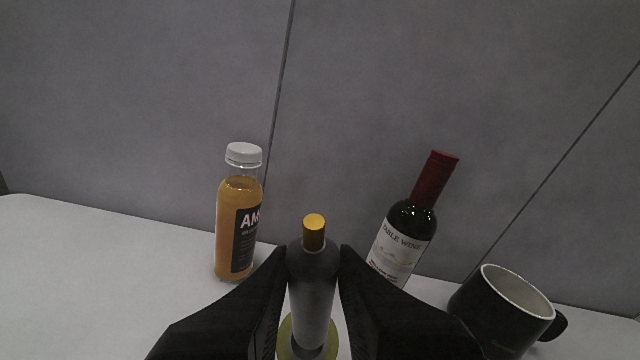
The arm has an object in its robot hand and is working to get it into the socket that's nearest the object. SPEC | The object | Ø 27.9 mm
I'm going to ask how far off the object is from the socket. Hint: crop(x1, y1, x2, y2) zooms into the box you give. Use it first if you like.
crop(230, 220, 370, 360)
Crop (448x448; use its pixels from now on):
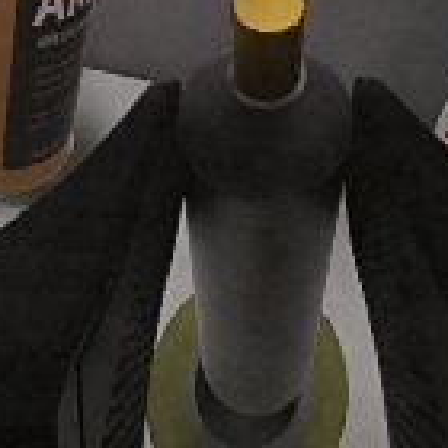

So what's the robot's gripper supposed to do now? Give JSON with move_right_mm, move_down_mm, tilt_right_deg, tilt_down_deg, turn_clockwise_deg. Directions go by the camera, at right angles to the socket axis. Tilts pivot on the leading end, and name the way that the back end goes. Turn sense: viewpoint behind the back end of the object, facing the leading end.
{"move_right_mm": -2.0, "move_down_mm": 0.4, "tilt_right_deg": 1, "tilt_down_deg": 1, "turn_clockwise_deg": 0}

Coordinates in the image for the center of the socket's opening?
(248, 381)

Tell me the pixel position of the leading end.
(257, 346)

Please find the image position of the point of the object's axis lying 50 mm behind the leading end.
(260, 254)

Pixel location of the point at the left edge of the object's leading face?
(201, 345)

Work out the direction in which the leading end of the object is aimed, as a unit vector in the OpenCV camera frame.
[-0.04, 0.80, 0.59]

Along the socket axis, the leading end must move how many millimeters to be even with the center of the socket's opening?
Hard to tell when looking along the axis: about 23 to 46 mm. A look from the side would settle it.

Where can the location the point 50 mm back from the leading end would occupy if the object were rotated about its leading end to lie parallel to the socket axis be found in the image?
(263, 260)

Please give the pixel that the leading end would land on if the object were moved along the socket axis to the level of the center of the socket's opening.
(255, 379)
